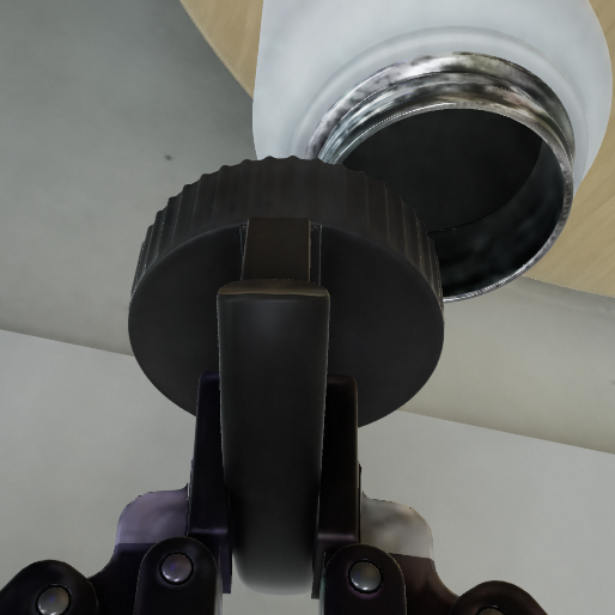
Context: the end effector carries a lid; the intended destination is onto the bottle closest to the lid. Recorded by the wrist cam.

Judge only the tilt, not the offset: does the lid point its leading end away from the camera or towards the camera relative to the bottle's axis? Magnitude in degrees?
Away, 0.2 deg

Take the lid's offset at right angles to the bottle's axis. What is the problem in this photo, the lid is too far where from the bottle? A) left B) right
A

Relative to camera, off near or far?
Far

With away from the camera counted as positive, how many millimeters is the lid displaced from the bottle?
6.4 mm

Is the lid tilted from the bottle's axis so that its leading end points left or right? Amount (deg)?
Right, 0.4 deg

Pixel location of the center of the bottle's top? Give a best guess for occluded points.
x=440, y=215

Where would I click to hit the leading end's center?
x=286, y=281

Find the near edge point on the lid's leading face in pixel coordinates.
x=266, y=154

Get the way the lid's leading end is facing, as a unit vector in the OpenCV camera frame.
[0.08, -0.73, 0.68]

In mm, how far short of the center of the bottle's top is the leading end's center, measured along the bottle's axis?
11.3 mm

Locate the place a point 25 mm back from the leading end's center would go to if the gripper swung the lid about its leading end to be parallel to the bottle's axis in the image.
x=283, y=361

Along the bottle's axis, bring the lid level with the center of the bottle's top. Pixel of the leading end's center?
x=287, y=249
